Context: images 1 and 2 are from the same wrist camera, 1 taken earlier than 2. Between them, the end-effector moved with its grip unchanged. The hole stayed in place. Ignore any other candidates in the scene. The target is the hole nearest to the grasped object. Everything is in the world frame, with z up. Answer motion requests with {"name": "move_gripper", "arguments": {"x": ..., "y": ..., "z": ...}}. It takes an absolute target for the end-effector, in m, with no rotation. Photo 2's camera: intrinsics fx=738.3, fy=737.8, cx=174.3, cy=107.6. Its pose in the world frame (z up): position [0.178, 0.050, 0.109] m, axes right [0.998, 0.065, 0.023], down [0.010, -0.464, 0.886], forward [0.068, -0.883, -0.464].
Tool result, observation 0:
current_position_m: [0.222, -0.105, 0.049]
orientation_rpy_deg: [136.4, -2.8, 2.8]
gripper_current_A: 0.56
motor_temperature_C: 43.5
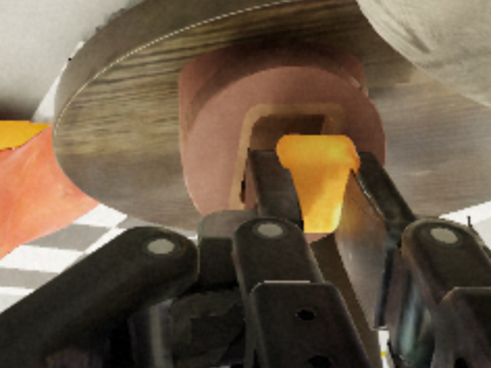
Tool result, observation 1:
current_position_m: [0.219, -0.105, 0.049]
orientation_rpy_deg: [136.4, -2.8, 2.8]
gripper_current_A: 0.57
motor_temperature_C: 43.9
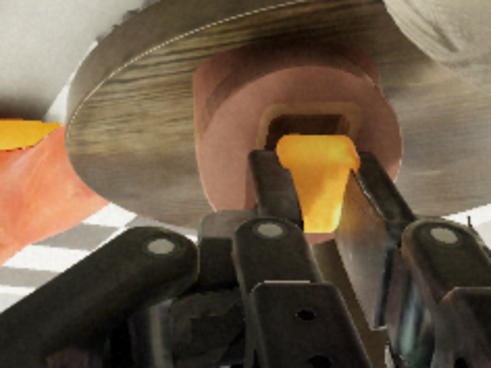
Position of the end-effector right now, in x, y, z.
[0.219, -0.105, 0.049]
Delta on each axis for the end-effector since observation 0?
[-0.003, 0.000, 0.000]
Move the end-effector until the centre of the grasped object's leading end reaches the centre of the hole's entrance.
{"name": "move_gripper", "arguments": {"x": 0.219, "y": -0.107, "z": 0.046}}
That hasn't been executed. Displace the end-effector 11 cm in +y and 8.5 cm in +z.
{"name": "move_gripper", "arguments": {"x": 0.219, "y": 0.005, "z": 0.134}}
